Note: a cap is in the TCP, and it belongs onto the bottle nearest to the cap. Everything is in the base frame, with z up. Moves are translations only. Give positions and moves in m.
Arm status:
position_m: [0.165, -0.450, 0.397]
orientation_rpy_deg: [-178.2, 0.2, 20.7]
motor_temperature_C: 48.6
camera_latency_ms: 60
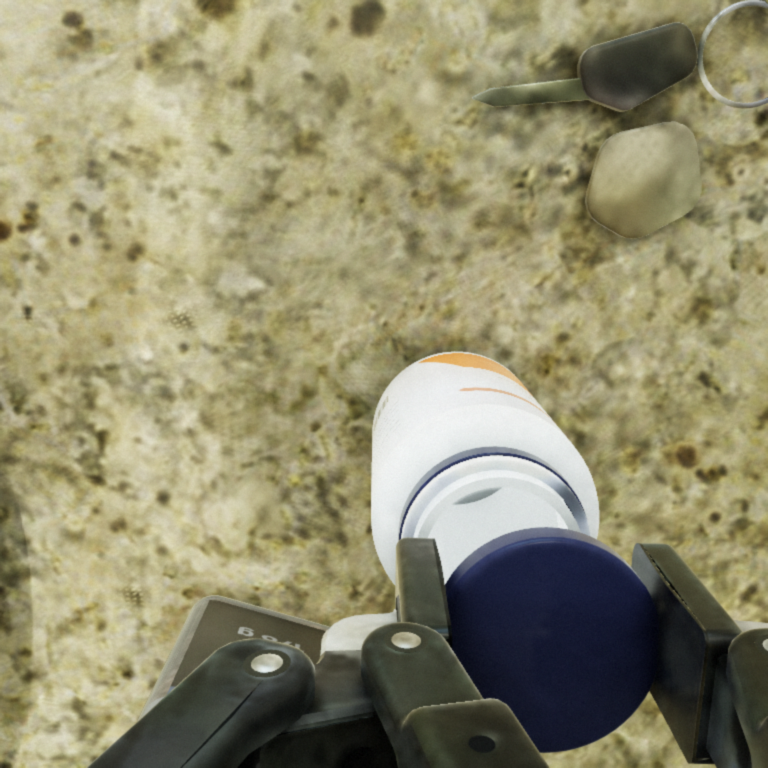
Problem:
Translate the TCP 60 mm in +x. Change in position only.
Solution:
[0.060, 0.000, 0.000]
